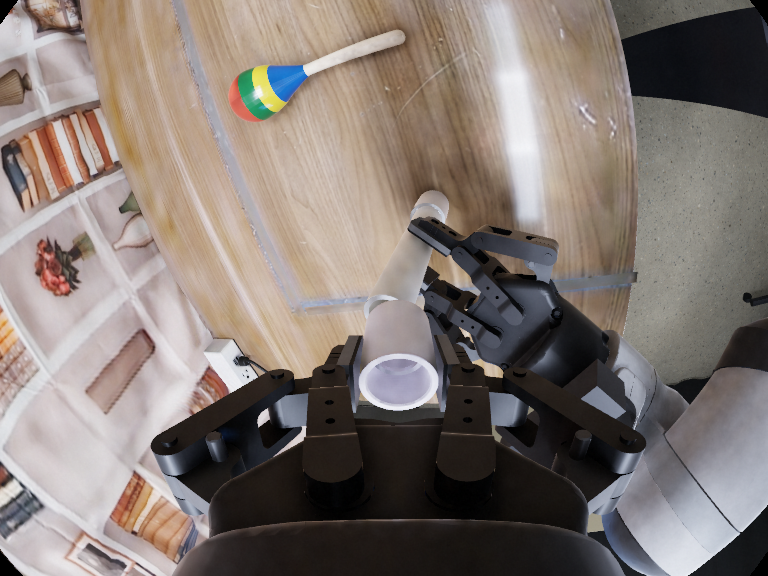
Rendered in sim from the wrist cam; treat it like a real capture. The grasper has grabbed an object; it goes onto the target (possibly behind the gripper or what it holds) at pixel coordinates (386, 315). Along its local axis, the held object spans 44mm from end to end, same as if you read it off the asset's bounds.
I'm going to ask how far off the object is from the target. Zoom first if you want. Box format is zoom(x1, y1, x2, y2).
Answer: zoom(320, 250, 470, 400)
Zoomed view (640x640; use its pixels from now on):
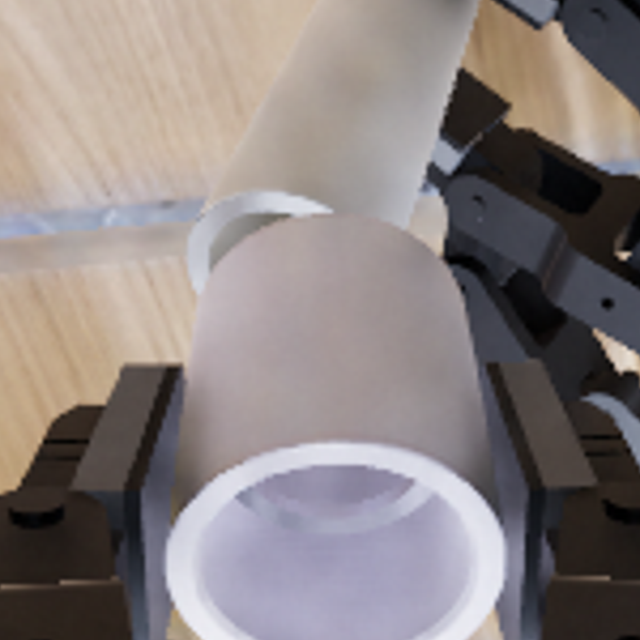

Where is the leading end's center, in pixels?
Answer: (330, 329)

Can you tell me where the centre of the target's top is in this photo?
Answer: (282, 277)

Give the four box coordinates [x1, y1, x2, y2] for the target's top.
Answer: [184, 194, 381, 354]

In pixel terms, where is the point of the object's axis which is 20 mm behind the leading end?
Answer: (333, 427)

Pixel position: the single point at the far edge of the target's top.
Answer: (255, 345)

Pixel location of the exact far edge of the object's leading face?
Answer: (292, 431)

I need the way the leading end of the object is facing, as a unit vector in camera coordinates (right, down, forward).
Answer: [0.02, -0.45, 0.89]

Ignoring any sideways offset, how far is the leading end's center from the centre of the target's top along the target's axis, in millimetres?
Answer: 9 mm

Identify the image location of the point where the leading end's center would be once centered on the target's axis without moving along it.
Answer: (262, 321)

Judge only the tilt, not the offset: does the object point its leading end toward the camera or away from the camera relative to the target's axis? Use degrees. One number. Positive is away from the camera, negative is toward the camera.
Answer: 11.6

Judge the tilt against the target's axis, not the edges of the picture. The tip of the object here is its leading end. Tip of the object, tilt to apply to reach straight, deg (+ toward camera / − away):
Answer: 11.6°

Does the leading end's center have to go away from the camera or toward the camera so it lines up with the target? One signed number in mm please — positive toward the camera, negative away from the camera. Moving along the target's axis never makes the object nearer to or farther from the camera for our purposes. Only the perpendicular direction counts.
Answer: -3

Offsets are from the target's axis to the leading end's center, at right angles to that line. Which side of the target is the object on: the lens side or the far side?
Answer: the lens side

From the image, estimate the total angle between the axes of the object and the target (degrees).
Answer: 16.3
